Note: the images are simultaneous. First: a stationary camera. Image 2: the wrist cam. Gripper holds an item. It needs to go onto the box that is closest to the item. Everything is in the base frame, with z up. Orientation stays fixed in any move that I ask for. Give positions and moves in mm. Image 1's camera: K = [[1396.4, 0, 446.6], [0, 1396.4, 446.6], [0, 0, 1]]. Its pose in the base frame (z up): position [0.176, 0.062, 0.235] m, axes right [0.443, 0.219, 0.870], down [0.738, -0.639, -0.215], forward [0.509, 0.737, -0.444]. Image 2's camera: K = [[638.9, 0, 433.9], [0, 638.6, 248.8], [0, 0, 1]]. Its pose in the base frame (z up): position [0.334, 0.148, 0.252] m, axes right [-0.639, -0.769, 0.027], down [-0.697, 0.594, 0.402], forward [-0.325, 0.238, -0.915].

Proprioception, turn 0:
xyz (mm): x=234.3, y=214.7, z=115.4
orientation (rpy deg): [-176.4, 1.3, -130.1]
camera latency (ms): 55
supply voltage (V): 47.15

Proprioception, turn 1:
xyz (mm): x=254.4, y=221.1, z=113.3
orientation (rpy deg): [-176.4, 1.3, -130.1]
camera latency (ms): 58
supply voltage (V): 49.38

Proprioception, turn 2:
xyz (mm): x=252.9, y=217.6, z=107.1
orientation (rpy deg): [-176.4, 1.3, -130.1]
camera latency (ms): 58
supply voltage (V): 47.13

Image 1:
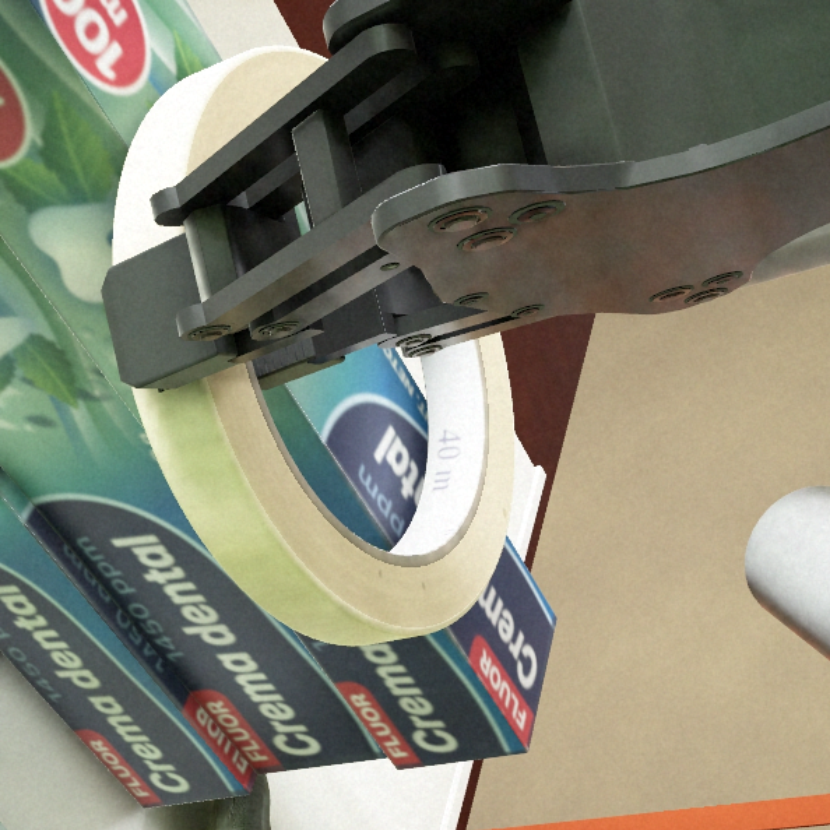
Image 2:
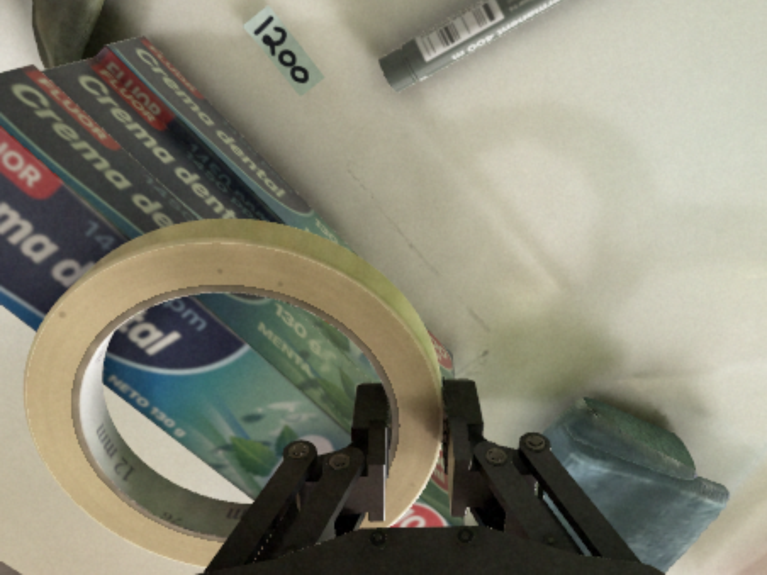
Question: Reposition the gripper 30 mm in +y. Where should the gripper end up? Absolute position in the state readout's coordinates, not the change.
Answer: x=252.9, y=247.6, z=107.1
